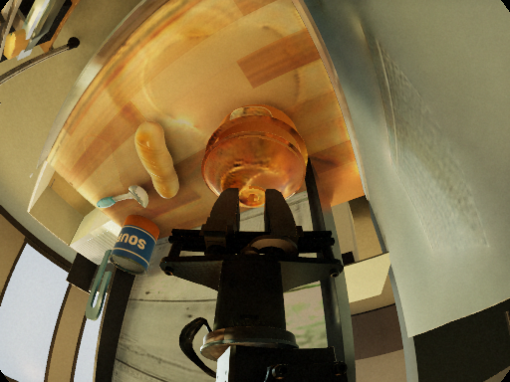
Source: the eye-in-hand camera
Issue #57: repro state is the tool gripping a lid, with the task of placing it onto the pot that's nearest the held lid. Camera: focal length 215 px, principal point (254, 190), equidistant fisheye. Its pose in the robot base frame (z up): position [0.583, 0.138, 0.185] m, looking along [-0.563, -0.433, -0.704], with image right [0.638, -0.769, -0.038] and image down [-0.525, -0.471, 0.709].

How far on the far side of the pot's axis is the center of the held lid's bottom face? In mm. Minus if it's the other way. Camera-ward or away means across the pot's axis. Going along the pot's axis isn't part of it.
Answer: -0.7

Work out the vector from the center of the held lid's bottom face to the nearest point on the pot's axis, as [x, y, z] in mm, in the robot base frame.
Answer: [0.2, -1.5, 0.0]

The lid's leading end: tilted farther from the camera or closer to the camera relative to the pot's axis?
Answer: Closer

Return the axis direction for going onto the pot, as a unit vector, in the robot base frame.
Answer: [0.00, 0.00, -1.00]

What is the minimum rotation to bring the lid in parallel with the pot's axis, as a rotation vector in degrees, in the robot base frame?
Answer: [-4, 2, 0]

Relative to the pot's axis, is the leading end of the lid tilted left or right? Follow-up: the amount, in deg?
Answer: 2 deg left

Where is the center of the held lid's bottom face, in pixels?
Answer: (253, 175)

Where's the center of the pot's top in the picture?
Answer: (255, 162)

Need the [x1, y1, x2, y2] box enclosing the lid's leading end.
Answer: [201, 131, 305, 206]

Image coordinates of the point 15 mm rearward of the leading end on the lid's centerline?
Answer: (253, 189)

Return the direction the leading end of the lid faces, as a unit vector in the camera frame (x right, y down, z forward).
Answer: [0.01, -0.75, 0.66]

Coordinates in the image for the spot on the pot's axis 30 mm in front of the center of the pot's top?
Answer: (254, 186)

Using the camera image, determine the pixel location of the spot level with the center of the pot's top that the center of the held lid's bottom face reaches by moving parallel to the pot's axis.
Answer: (254, 161)

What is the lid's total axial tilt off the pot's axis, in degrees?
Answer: 4
